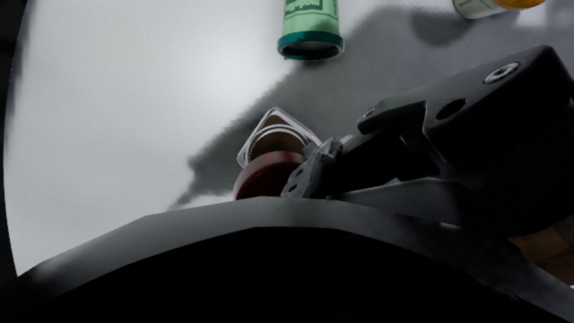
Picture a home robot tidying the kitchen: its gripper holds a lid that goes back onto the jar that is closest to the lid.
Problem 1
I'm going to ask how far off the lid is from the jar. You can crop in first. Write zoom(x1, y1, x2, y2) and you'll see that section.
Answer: zoom(210, 110, 370, 270)
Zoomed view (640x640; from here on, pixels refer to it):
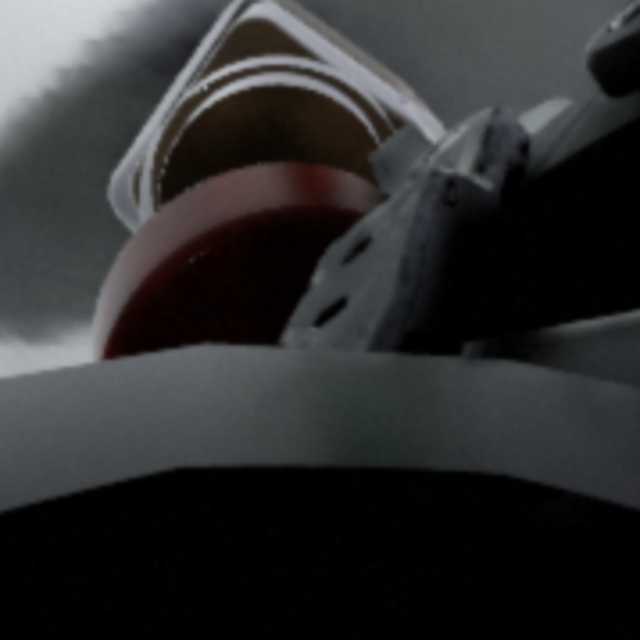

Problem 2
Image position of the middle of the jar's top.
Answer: (275, 203)

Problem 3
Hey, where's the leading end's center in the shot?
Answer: (275, 334)

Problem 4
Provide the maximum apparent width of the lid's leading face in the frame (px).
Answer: 364

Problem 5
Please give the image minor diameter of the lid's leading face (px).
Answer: 320

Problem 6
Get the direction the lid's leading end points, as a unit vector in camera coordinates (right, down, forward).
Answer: [-0.18, -0.36, 0.92]

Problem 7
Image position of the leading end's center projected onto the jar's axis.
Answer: (271, 240)

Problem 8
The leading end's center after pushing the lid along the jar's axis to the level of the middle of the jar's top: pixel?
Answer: (278, 285)

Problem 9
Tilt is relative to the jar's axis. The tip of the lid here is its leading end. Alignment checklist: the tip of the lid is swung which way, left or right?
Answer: left

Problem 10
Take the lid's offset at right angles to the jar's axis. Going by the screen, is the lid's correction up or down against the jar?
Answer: The correction is up on the screen.

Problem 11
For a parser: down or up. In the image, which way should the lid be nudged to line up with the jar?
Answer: up

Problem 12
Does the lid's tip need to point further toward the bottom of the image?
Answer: Yes
